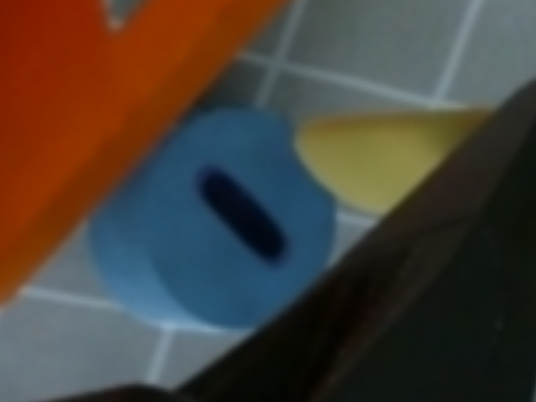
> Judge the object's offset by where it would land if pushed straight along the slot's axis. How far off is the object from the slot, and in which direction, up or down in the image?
7 mm up

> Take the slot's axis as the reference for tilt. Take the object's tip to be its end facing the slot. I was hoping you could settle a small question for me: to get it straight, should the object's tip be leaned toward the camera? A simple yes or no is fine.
Yes

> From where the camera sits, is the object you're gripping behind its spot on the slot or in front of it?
Behind

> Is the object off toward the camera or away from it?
away
